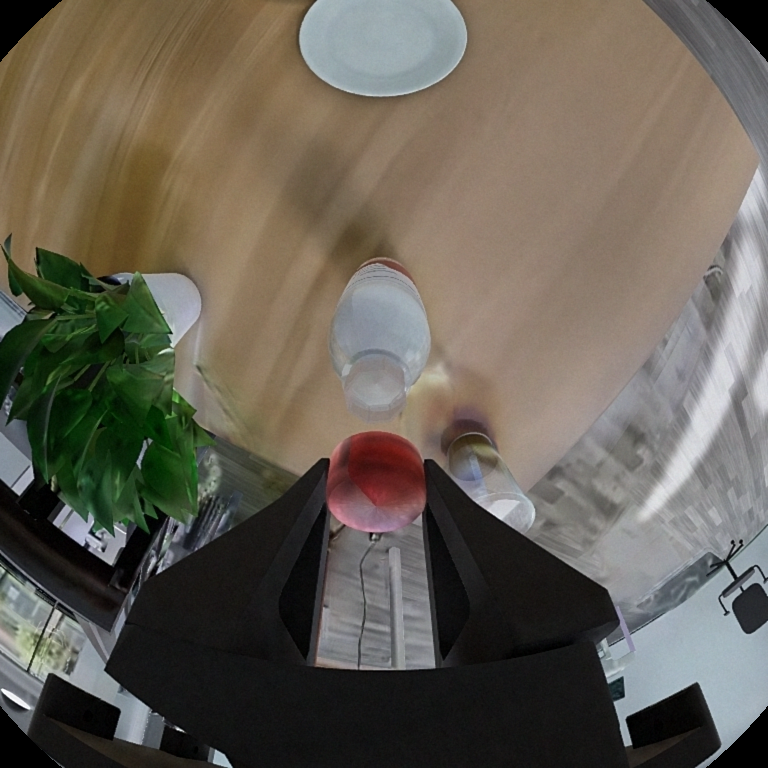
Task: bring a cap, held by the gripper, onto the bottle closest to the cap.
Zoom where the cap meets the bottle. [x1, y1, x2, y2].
[280, 310, 500, 530]
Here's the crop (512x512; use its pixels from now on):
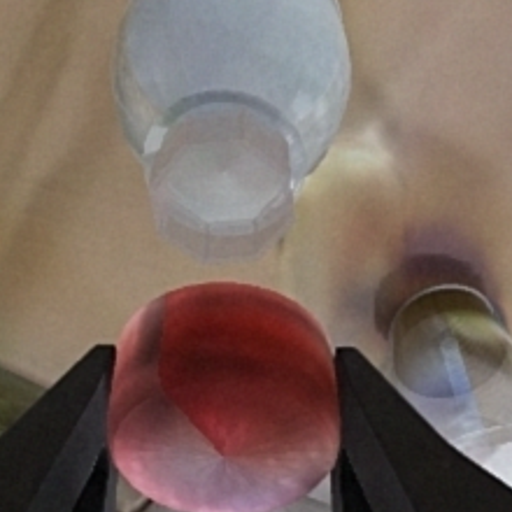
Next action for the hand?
Tilt the cap's rear end 3.4° towards the camera, pivoting on its leading end. Move the cap 1.7 mm left and 7.0 mm towards the camera. Then slide it straight on.
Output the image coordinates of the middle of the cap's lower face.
(225, 366)
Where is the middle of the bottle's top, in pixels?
(221, 205)
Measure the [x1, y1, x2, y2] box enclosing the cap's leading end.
[116, 282, 333, 435]
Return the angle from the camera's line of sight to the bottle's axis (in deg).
30.7°
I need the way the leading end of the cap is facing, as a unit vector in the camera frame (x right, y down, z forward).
[-0.01, -0.53, 0.85]
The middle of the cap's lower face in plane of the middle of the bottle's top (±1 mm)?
No
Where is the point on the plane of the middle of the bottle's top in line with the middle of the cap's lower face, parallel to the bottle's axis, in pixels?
(229, 238)
